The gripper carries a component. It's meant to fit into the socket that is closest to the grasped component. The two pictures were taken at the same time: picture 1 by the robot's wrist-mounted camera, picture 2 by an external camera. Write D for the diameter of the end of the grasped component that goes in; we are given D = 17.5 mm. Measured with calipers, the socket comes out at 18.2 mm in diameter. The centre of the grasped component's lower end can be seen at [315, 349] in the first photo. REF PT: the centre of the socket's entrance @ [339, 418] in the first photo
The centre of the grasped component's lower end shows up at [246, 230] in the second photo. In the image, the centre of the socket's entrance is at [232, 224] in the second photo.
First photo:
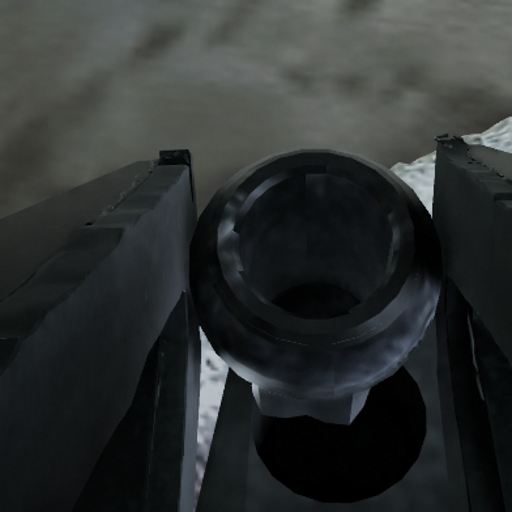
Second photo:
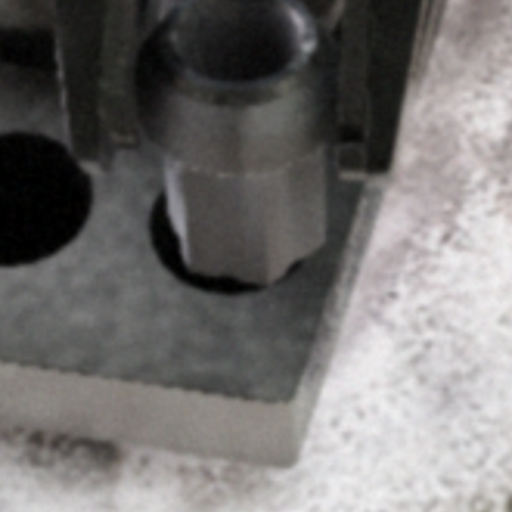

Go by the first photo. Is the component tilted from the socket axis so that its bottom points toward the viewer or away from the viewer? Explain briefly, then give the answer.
If it were straight, the component would be seen about 28° from end-on
It's seen about 18° from end-on
Its tail end leans 28 - 18 = 10° toward the viewer, so its bottom points away from the viewer
Answer: Away
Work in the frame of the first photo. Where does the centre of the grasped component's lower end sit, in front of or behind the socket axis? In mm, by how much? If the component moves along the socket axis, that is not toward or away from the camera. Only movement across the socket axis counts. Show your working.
The first photo: bottom at [315, 349], socket at [339, 418]
The second photo: bottom at [246, 230], socket at [232, 224]
Let g be the gap along the axis, d the offset away from the first photo's camera, and s the offset to the right in the first photo
s ≈ -2.6 mm
In the first photo it looks 6.9 mm out along the axis: 0.42 g + 0.91 d + 0.02 s = 6.9
In the second photo it looks -0.7 mm out along the axis: 0.55 g - 0.81 d + 0.19 s = -0.7
Solving: g = 6.5 mm, d = 4.7 mm
Answer: Behind, 4.7 mm
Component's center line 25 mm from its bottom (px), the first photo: [316, 255]
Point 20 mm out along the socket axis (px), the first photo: [342, 325]
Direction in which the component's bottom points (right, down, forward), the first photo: [-0.05, 0.42, 0.91]
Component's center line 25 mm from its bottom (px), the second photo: [238, 60]
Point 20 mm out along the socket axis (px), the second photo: [222, 119]
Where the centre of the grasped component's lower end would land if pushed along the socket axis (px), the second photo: [249, 262]
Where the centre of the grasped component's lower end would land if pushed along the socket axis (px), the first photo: [315, 378]
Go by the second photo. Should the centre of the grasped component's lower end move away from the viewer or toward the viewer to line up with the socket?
Away
